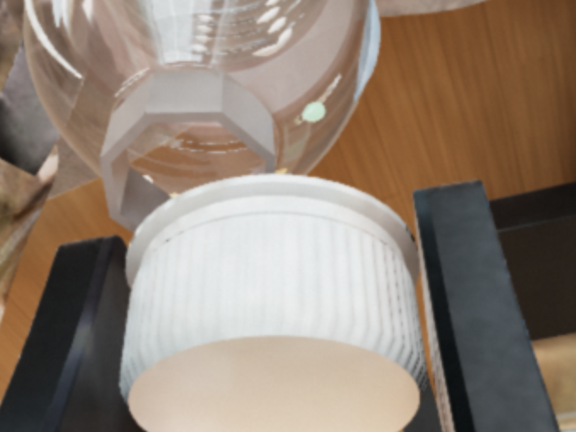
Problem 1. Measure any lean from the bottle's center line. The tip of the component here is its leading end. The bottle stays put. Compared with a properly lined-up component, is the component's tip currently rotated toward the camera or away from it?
The tip is rotated 12° toward the camera.
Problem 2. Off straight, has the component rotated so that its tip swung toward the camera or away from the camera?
Toward the camera
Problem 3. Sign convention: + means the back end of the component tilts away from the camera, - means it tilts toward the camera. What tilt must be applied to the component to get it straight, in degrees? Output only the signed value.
-12
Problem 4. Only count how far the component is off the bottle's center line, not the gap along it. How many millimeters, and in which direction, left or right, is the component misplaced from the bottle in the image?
10.0 mm, right
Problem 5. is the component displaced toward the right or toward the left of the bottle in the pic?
toward the right
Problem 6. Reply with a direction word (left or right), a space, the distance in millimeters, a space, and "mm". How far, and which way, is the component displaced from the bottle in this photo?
right 10.0 mm
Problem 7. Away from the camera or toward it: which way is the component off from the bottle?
toward
